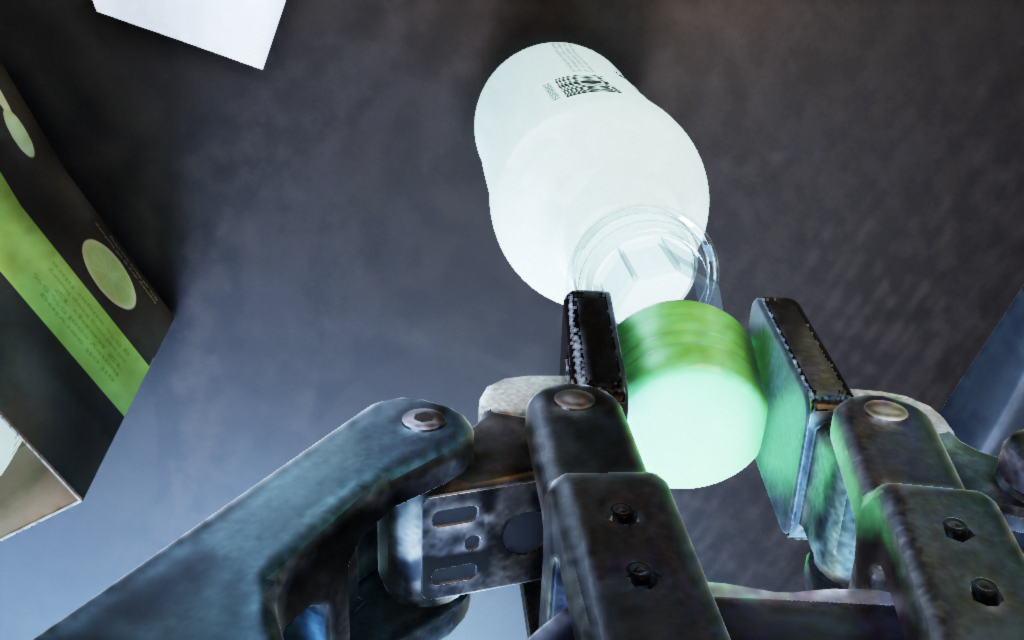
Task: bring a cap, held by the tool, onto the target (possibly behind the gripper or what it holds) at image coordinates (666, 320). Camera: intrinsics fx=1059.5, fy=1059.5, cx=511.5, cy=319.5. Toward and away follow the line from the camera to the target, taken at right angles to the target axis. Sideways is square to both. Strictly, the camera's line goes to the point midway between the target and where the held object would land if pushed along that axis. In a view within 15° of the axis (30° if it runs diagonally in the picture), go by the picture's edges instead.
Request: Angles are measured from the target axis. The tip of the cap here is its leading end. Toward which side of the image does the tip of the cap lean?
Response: Right
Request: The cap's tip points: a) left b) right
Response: b
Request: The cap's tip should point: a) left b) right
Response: a
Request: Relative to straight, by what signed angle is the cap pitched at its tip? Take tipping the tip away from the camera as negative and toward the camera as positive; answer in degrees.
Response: +7°
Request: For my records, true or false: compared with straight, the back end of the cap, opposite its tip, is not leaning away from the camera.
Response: False
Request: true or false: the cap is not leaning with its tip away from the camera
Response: true
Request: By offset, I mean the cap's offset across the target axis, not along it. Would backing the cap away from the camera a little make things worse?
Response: Yes
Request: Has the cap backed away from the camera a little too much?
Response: Yes
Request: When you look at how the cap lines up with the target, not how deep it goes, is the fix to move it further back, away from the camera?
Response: No
